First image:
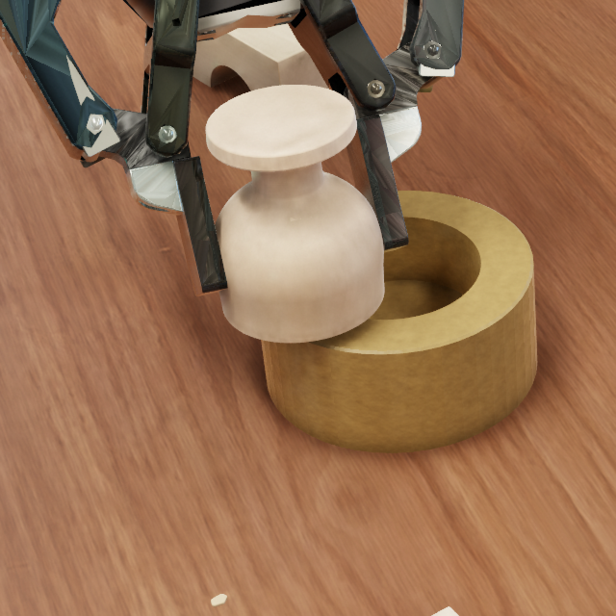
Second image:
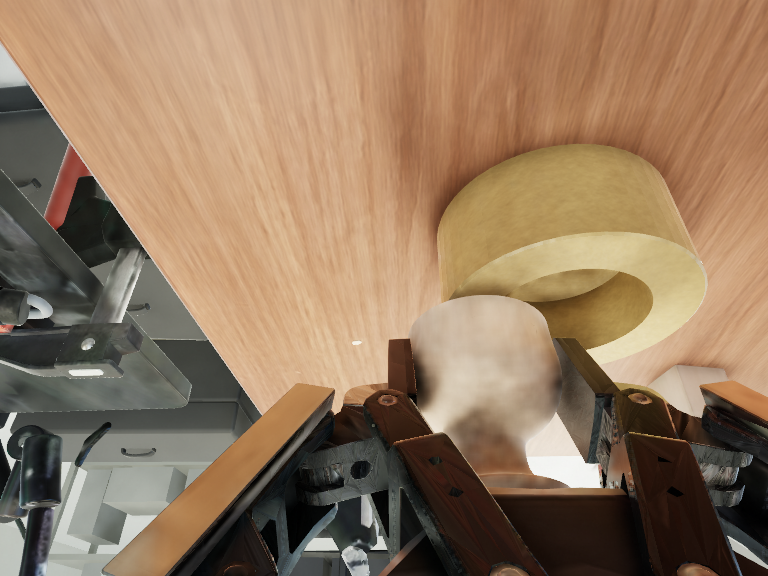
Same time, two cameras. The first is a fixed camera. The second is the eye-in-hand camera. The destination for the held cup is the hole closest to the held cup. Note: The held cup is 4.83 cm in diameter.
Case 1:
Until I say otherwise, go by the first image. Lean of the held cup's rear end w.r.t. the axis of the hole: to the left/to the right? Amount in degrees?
1° left
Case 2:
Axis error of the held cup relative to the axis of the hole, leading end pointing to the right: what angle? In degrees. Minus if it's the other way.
1
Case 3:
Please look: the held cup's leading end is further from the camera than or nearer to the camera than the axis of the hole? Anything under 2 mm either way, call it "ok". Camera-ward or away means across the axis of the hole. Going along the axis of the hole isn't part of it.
nearer
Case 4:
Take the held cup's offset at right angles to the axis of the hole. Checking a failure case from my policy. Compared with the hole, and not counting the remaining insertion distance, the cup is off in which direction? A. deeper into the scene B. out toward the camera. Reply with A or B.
B
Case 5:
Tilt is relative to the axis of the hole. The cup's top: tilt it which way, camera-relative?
Toward the camera.
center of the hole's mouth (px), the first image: (392, 266)
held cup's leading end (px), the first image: (303, 297)
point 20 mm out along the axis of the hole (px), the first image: (387, 209)
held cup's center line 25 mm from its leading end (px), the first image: (293, 222)
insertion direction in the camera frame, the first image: [0.09, 0.80, 0.59]
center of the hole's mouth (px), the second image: (567, 316)
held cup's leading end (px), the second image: (476, 336)
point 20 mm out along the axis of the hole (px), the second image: (581, 372)
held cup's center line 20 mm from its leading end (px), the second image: (483, 390)
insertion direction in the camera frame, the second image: [0.01, -0.81, 0.58]
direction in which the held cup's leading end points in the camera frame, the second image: [0.01, -0.78, 0.63]
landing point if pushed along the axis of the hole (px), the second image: (475, 330)
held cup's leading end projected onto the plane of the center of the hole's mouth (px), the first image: (304, 304)
